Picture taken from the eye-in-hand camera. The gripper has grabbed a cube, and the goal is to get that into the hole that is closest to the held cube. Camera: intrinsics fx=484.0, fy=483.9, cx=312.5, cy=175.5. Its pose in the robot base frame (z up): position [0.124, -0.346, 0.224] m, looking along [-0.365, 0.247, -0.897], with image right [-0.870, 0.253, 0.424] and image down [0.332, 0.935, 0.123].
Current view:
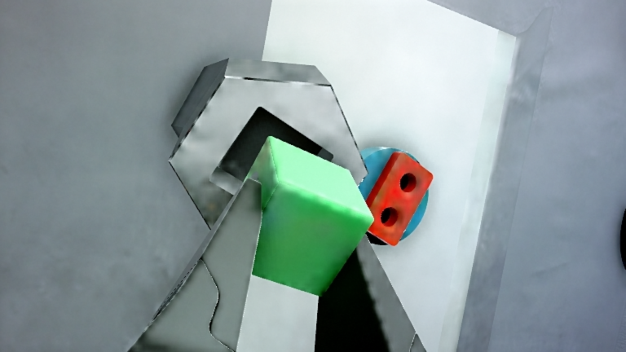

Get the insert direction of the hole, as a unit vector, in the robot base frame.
[-0.35, -0.14, -0.93]
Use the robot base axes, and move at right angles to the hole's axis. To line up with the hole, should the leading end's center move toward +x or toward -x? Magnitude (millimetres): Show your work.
Move to the right ≈ -4.0 mm, along [-0.94, 0.11, 0.34]
Move further from the camera ≈ -1.7 mm, along [0.06, 0.98, -0.17]
x: -4.0 × -0.94 + -1.7 × 0.06 = 3.7 mm
Answer: +x, 3.7 mm
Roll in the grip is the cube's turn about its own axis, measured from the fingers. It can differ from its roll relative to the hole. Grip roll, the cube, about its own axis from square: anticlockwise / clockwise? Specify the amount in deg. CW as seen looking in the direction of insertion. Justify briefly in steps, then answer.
Across its leading end, its midline runs from [247, 173] to [327, 205]
Square in the fingers, that would run from [247, 172] to [327, 206]
So it's rolled about 1° anticlockwise
Answer: anticlockwise, 1°
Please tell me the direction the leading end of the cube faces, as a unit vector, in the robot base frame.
[-0.32, -0.26, -0.91]
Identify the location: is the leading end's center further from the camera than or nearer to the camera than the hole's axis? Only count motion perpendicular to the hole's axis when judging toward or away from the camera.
further
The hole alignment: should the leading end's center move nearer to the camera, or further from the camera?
nearer
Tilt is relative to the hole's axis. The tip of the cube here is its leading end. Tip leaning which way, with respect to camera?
Toward the camera.
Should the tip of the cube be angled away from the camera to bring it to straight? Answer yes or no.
yes
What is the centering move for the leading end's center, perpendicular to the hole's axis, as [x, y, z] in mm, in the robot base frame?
[3.7, -2.2, -1.0]
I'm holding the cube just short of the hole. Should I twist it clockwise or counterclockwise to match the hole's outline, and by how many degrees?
Clockwise, 8 degrees.
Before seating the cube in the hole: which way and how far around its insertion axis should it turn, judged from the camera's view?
clockwise 8°
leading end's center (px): [288, 190]
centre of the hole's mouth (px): [271, 167]
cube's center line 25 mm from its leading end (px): [301, 239]
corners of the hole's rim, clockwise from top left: [258, 105], [335, 155], [283, 224], [207, 179]
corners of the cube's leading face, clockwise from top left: [268, 133], [350, 169], [306, 239], [226, 210]
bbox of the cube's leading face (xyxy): [226, 133, 350, 239]
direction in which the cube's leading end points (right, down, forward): [-0.17, -0.46, 0.87]
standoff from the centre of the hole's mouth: 16.6 mm
